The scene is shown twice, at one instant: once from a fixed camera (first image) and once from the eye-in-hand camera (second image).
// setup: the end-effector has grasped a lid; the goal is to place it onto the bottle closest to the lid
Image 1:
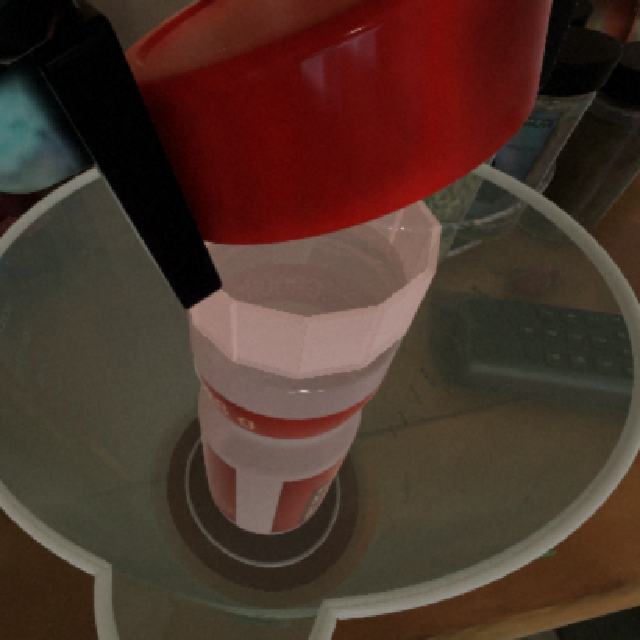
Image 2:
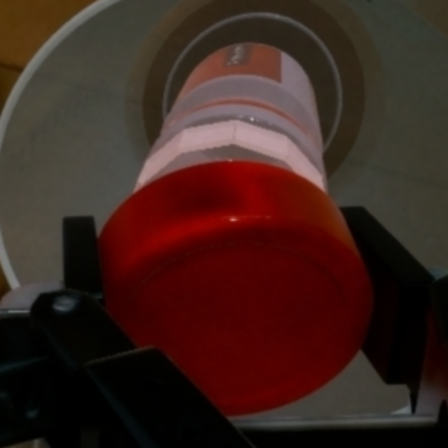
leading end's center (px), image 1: [319, 137]
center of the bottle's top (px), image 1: [304, 224]
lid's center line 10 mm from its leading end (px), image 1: [306, 65]
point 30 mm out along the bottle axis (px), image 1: [332, 24]
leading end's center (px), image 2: [218, 266]
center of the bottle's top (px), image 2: [224, 237]
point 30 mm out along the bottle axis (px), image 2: [216, 298]
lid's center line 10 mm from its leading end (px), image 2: [225, 297]
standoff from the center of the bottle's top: 15.8 mm
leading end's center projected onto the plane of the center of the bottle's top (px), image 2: [222, 237]
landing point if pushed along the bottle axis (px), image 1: [306, 224]
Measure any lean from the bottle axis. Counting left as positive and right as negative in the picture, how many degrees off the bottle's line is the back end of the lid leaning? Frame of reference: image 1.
18°
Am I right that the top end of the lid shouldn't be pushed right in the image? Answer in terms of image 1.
No
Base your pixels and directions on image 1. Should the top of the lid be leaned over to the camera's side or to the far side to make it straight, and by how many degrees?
To the camera's side, 3 degrees.
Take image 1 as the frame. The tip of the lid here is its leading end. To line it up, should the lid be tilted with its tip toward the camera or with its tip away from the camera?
Tilt it 3° with its tip away from the camera.
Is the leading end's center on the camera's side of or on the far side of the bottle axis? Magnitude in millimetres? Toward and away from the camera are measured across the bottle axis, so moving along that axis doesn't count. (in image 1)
0.2 mm to the far side
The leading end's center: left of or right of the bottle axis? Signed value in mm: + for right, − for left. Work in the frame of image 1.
0.4
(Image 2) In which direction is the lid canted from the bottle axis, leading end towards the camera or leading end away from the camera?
towards
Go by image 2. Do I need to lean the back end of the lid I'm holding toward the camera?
Yes.
